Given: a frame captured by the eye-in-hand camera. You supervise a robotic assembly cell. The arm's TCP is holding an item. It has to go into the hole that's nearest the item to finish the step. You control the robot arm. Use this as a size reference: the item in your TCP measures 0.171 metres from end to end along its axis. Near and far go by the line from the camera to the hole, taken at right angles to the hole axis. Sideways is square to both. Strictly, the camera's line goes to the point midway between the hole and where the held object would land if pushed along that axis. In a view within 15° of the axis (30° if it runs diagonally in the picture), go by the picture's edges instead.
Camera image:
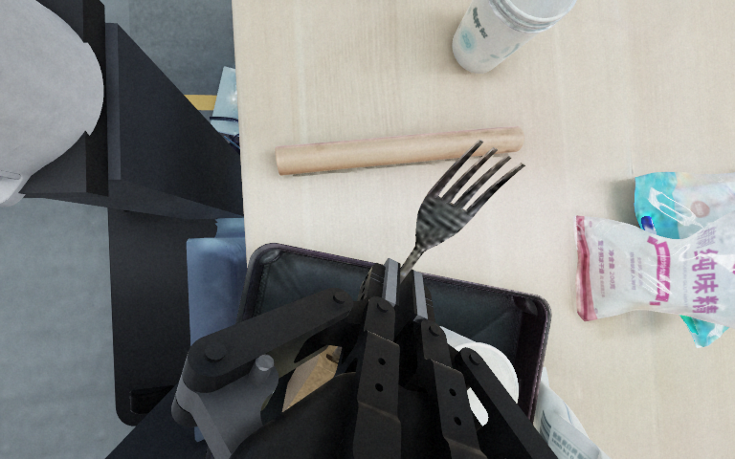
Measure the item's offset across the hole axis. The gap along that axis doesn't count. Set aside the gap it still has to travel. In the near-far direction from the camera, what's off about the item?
It's too near the camera.

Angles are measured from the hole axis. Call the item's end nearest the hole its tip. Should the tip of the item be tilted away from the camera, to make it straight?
No

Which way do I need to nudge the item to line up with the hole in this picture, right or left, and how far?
Left, 2 mm

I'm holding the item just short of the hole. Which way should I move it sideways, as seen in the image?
Left.
